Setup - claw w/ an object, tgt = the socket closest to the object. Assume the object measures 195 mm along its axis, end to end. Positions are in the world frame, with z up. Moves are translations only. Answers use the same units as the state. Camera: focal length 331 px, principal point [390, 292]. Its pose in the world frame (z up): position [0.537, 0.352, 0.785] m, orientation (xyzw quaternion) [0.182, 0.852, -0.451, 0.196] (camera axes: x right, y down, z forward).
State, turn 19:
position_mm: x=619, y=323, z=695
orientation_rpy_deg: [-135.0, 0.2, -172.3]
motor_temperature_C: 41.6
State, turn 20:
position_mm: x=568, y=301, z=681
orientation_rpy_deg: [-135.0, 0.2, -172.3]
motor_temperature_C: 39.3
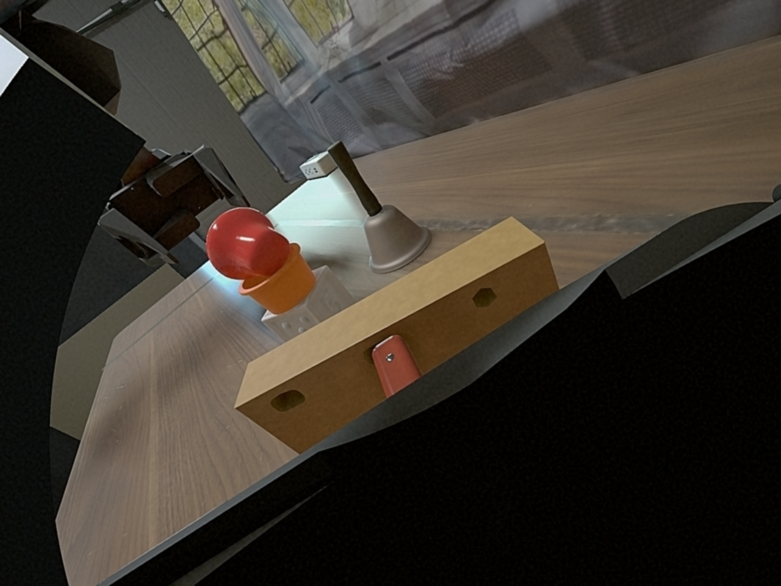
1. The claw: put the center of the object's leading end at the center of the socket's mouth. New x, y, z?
x=574, y=297, z=676
